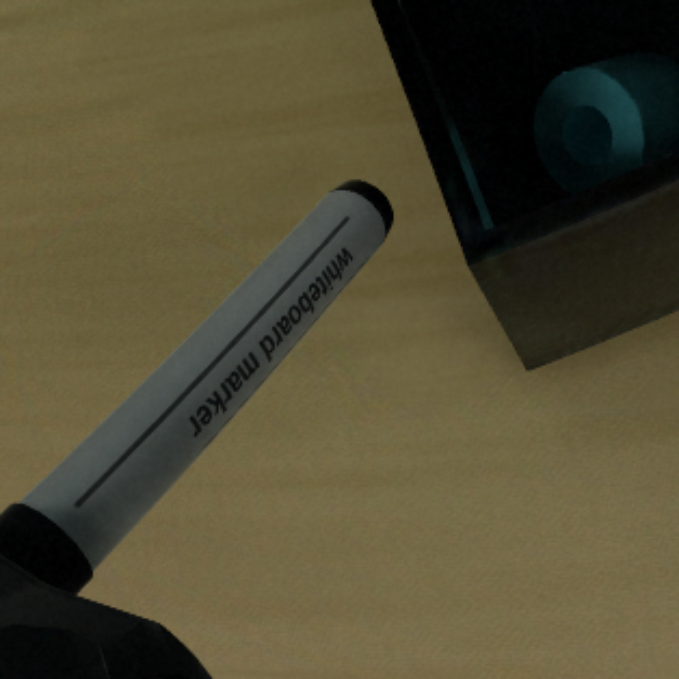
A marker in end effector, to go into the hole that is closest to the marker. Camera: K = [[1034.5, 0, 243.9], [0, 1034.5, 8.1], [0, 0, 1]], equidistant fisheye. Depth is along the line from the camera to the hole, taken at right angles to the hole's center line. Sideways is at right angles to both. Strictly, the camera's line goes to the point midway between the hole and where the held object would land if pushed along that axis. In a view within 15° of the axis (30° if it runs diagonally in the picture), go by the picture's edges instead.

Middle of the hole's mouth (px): (586, 135)
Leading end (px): (366, 205)
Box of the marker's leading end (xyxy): [336, 177, 396, 233]
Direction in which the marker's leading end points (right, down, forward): [0.55, -0.39, 0.74]
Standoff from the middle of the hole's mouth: 91 mm
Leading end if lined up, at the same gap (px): (359, 212)
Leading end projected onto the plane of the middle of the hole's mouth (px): (593, 129)
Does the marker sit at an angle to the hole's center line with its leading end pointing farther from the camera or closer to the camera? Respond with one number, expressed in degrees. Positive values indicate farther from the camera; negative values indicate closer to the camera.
+8
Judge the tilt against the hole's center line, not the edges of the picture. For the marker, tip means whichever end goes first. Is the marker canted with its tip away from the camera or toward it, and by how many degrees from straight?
Tip away from the camera, 8°
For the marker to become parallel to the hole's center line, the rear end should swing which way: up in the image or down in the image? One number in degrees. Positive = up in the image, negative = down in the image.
+22
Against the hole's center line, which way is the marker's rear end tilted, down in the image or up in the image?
Down
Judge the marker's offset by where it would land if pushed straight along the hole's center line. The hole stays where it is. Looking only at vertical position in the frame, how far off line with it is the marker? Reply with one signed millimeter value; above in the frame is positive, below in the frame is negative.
+1 mm
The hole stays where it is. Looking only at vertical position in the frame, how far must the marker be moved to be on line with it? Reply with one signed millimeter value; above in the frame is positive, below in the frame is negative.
-1 mm
